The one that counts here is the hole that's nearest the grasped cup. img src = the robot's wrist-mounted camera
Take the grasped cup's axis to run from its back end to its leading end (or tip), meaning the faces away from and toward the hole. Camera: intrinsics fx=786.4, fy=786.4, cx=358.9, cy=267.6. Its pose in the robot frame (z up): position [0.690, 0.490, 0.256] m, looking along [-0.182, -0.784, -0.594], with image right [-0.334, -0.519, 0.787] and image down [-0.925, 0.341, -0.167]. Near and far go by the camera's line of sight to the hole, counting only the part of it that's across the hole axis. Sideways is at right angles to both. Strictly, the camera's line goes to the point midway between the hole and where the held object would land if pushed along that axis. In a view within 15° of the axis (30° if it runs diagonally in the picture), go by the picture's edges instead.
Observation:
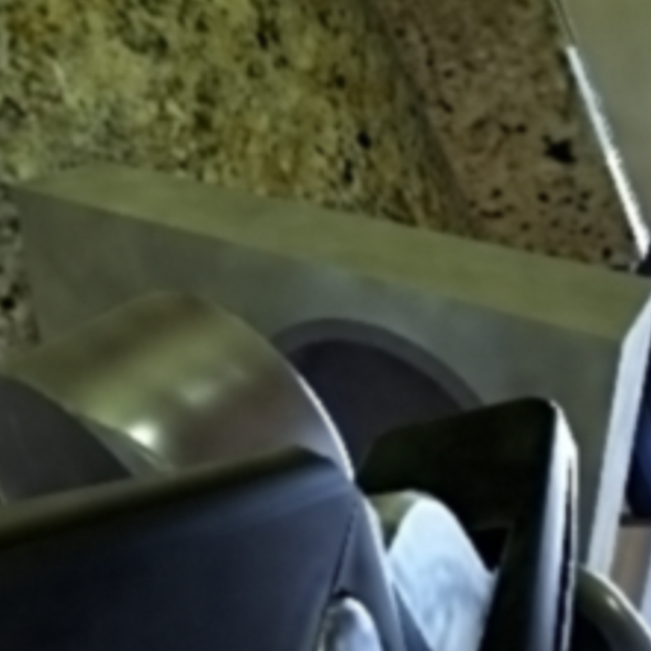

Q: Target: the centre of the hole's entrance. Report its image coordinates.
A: (369, 470)

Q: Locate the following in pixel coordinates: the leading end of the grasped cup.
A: (233, 430)

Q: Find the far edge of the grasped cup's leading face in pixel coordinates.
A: (190, 481)

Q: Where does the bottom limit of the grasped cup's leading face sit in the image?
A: (342, 553)

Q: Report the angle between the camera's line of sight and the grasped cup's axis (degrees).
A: 62

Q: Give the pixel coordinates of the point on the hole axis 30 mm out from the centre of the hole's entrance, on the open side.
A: (299, 544)

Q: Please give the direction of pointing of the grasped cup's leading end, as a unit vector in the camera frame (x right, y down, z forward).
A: [0.59, -0.45, 0.67]

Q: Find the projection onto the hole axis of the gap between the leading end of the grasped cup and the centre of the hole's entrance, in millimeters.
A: 36.3

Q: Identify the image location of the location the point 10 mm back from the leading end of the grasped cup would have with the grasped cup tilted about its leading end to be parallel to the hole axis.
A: (200, 456)

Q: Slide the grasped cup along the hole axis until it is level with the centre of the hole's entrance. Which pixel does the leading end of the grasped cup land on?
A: (331, 353)

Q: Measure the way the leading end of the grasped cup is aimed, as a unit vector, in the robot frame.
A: [0.10, -0.98, 0.15]

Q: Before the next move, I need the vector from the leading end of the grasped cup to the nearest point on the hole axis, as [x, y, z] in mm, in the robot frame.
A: [-31.7, 0.0, -1.9]

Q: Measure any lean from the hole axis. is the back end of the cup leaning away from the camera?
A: yes

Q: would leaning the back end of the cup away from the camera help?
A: no
